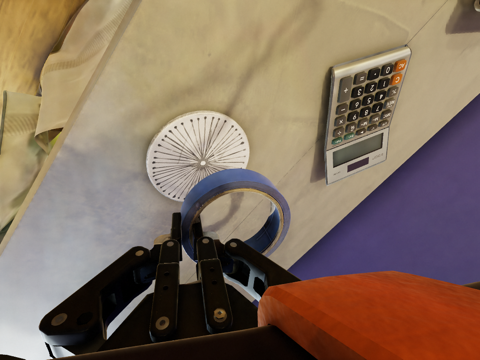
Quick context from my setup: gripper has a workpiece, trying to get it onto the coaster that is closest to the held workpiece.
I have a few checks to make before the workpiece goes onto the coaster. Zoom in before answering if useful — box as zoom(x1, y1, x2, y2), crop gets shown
zoom(60, 40, 330, 310)
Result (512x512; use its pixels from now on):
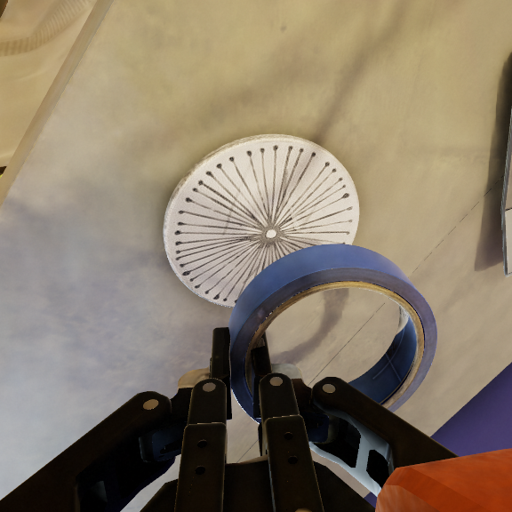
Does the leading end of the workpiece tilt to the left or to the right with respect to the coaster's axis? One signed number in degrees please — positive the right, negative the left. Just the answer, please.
+5
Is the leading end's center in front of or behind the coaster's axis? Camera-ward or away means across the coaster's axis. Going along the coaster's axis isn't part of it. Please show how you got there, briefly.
Leading end at (326, 328), coaster at (270, 234)
Gap along the axis ≈ 48.8 mm
Pushed straight on, it lands at (295, 270)
Its miss has a component of 42.8 px away from the viewer
Scale that way ≈ 1.4 px/mm
Offset = 42.8 / 1.4 = 30.6 mm
=> Behind
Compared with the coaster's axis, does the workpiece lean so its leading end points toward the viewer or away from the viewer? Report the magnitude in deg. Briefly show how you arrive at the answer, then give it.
If it were straight, the workpiece would be seen about 51° from end-on
It's seen about 37° from end-on
Its rear end leans 51 - 37 = 14° toward the viewer, so its leading end points away from the viewer
=> 14 deg away
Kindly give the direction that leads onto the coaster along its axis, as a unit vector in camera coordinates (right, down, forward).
[-0.39, -0.59, 0.71]
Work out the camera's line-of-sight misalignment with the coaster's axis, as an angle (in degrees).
37
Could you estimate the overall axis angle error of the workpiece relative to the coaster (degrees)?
15
